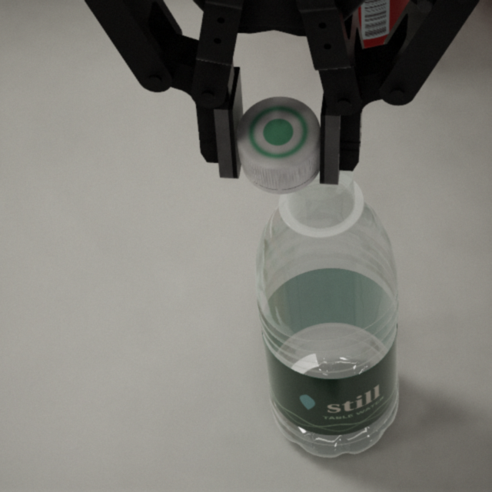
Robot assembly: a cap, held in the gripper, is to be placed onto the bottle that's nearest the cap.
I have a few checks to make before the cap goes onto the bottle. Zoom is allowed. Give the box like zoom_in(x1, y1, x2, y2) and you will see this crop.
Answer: zoom_in(160, 40, 410, 290)
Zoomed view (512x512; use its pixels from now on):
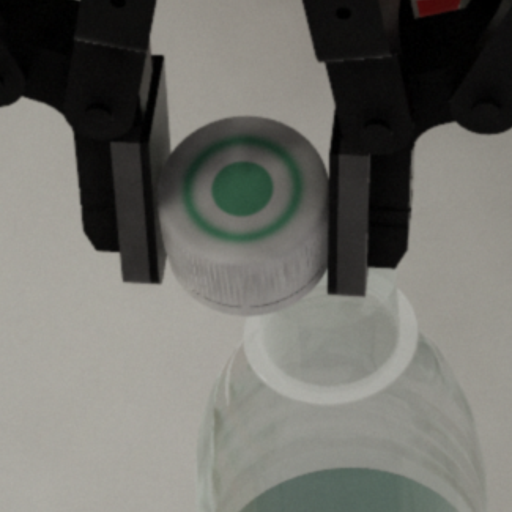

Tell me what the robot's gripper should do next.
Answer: Swing the cap's top 10 degrees farther from the camera, pivoting on its bottom. Shift the cap 13.2 mm right and 3.2 mm closer to the camera. Then guide it straight on.

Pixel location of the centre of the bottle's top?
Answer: (326, 271)

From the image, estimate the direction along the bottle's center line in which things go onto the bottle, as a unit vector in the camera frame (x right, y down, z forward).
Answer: [0.07, 0.57, 0.82]

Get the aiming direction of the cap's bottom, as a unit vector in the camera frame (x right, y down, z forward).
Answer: [0.09, 0.42, 0.90]

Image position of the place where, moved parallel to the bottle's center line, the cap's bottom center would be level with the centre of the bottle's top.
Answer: (252, 263)

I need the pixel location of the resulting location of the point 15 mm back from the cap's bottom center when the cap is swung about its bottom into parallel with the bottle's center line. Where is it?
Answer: (245, 188)

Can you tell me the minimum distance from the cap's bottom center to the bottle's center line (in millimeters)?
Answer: 13.6 mm
